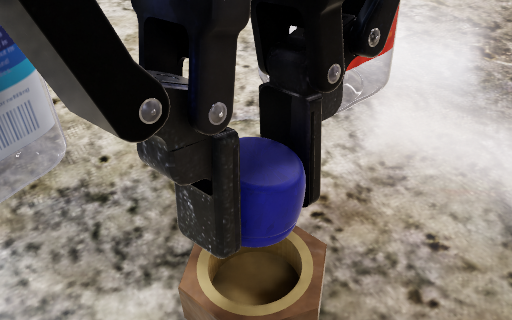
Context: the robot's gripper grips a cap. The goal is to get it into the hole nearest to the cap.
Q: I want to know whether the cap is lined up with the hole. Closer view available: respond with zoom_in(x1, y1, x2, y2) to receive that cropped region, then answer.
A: zoom_in(110, 80, 350, 320)
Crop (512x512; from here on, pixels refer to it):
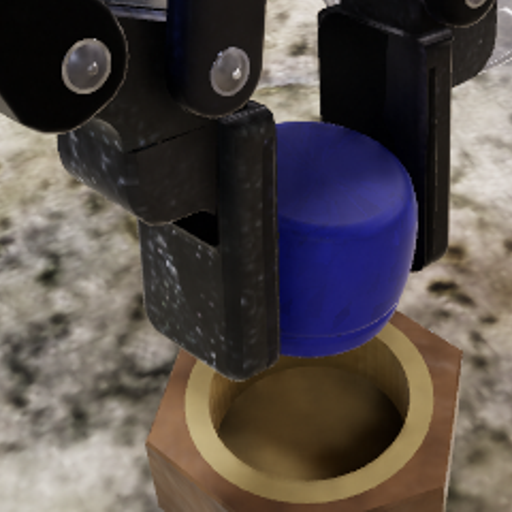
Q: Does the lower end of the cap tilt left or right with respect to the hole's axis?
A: Left
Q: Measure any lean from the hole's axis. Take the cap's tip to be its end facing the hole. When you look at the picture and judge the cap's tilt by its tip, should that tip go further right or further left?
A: The tip should go further right.
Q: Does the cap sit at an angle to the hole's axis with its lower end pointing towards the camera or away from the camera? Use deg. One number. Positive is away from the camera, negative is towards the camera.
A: -4
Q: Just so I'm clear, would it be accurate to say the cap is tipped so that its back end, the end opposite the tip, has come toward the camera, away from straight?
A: No
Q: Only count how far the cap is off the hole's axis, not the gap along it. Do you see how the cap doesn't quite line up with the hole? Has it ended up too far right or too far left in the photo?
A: It's ended up too far left.
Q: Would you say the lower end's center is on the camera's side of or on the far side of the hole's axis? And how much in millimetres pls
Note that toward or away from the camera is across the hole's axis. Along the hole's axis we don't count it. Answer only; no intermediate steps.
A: 1.3 mm to the far side
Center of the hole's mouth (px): (308, 393)
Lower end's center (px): (295, 288)
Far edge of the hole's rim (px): (304, 317)
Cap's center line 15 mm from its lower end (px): (308, 211)
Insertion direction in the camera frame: [0.03, 0.75, 0.67]
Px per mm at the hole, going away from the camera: 5.0
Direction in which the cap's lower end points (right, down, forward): [-0.13, 0.79, 0.60]
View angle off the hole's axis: 37°
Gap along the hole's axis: 24.0 mm
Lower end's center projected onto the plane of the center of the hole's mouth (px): (301, 387)
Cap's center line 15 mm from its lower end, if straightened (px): (291, 216)
